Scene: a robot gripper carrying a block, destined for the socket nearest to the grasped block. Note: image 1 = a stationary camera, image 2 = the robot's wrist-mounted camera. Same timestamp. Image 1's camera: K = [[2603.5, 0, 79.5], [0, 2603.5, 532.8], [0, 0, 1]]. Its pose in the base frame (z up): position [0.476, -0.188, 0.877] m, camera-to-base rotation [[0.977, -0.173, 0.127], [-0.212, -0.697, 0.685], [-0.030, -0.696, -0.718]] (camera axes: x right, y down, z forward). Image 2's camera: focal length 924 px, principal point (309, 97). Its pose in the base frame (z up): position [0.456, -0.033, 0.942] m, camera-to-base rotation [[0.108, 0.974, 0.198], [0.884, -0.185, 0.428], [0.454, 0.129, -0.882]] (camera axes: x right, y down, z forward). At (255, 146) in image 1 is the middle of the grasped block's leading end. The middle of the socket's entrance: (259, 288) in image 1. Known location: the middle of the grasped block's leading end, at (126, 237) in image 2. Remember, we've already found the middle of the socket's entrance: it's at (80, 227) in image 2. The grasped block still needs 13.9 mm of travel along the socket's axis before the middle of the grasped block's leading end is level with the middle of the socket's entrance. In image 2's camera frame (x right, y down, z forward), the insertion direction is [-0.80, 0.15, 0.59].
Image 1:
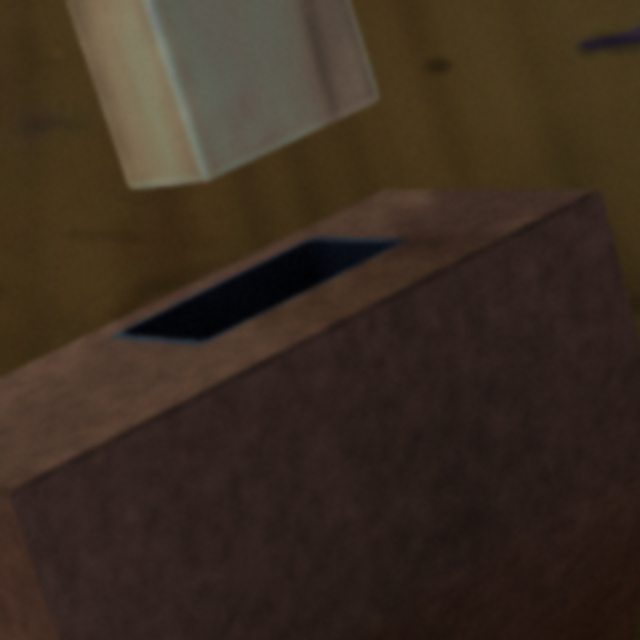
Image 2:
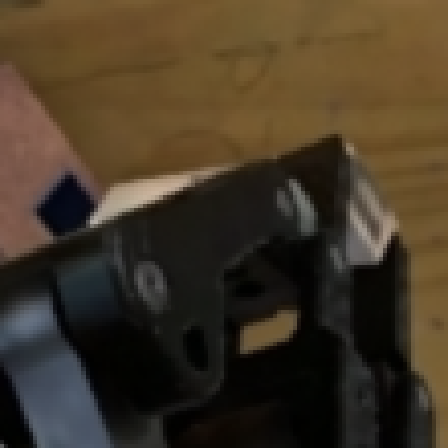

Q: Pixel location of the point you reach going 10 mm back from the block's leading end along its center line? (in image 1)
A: (226, 54)
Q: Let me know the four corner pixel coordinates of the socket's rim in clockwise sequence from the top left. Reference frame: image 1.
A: (119, 333), (308, 240), (399, 242), (204, 340)
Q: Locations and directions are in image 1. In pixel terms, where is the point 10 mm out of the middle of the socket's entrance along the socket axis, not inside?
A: (231, 199)
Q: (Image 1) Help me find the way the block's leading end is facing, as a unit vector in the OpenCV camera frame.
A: [0.32, 0.91, 0.27]
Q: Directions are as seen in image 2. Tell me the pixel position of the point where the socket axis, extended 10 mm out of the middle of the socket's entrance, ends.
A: (105, 225)
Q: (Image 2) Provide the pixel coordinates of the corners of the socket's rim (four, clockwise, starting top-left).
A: (70, 171), (122, 243), (91, 283), (34, 210)
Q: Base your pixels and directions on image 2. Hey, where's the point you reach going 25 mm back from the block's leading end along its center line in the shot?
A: (196, 227)
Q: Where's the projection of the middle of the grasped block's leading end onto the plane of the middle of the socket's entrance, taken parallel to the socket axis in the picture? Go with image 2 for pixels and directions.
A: (91, 240)
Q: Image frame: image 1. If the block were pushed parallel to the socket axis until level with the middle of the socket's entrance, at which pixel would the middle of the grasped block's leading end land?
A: (293, 270)
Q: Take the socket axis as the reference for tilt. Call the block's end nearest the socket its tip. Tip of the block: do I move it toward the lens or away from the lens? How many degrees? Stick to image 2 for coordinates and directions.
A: Away from the lens, 2°
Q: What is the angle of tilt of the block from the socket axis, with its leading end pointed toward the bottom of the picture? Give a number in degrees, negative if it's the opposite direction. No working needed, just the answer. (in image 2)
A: 1
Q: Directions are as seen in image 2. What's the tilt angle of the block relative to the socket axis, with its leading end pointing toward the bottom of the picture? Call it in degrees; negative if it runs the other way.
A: 1
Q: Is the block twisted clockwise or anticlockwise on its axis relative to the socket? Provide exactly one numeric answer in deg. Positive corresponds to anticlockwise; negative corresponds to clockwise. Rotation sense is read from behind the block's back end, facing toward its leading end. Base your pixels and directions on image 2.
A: 3
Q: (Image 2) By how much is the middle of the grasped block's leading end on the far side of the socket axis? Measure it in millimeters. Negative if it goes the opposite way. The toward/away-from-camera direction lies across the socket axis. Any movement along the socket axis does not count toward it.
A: 3
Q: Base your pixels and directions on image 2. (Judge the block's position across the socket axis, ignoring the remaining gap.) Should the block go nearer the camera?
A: Yes
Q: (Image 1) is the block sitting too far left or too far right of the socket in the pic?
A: too far right
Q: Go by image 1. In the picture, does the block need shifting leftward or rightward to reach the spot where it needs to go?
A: It needs shifting leftward.
